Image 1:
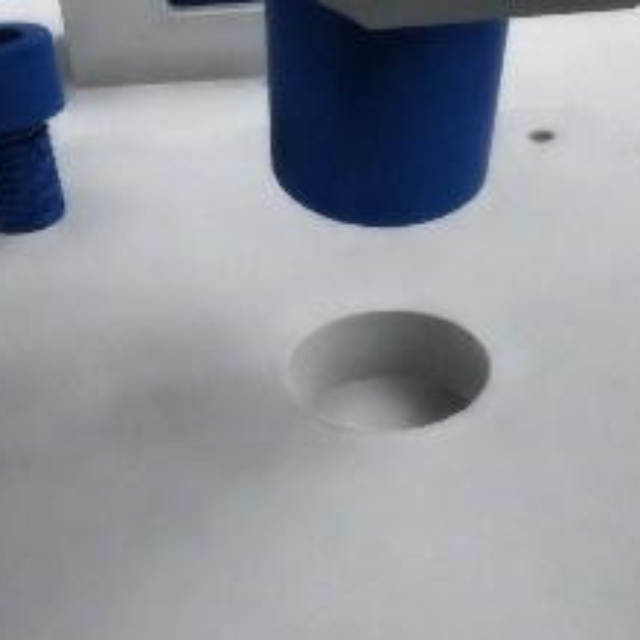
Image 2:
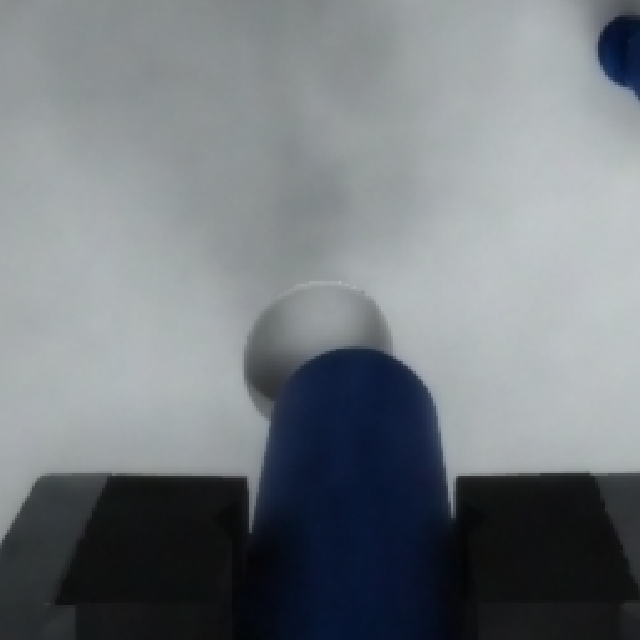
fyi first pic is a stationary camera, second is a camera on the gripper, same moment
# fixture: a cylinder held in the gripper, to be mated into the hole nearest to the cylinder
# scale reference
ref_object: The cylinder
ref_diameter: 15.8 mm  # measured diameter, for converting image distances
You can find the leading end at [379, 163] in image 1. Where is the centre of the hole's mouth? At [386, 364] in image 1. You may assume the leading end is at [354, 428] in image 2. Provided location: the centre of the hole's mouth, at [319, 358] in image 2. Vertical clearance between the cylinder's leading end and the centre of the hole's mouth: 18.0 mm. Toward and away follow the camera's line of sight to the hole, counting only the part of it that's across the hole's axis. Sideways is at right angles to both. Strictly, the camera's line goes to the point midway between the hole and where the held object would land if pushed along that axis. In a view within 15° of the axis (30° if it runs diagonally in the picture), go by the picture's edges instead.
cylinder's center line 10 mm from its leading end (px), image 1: [385, 41]
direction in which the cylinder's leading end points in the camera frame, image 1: [-0.01, 0.73, 0.68]
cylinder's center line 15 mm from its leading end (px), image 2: [353, 515]
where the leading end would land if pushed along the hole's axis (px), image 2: [320, 358]
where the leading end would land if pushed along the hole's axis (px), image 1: [386, 363]
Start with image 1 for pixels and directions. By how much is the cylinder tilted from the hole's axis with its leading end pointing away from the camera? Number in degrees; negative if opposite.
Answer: 12
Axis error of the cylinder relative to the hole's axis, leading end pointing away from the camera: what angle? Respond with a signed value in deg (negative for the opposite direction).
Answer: 12
